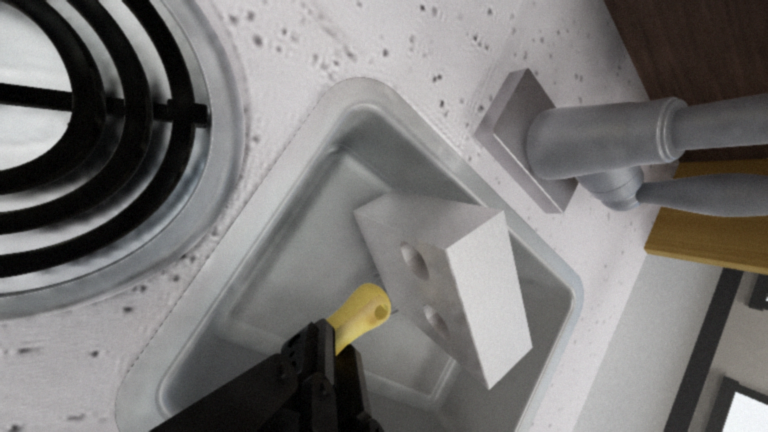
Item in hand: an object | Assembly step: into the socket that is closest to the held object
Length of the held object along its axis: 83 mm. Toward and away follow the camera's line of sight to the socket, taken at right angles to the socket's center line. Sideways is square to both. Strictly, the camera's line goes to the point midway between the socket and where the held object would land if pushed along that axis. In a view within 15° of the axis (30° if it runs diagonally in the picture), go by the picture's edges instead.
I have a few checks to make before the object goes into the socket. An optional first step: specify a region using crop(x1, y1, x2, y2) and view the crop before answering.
crop(310, 220, 450, 360)
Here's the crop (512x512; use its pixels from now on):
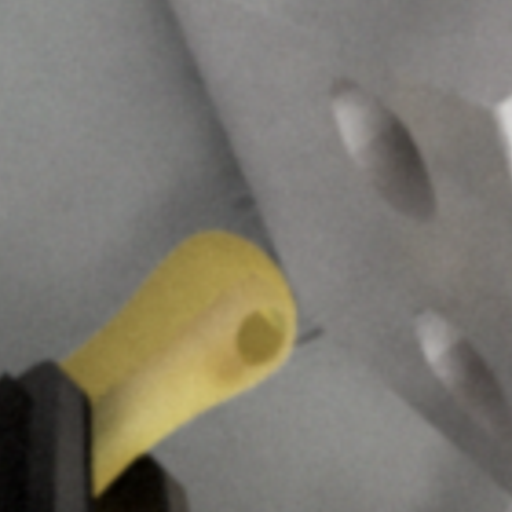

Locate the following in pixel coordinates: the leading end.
(274, 265)

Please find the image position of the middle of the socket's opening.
(381, 150)

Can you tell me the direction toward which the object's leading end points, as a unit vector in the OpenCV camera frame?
[0.77, -0.56, 0.30]

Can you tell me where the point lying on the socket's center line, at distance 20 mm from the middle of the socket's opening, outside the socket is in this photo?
(269, 224)

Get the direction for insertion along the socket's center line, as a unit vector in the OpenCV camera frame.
[0.81, -0.46, 0.36]

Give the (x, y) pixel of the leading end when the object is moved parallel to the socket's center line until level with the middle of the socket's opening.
(376, 195)

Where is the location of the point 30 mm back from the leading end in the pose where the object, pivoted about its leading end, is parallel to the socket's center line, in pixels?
(98, 385)

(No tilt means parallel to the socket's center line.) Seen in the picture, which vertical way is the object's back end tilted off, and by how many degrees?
Down, 5°

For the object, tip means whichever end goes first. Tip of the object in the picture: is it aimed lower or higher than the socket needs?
higher

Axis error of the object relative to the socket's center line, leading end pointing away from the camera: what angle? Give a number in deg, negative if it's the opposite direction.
-5

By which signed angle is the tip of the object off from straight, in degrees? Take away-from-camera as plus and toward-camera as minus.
-5°

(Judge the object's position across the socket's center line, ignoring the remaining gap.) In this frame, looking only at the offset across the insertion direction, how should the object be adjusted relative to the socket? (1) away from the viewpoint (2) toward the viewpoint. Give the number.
2

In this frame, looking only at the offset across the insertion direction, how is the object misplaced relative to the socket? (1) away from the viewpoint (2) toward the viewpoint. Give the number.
1
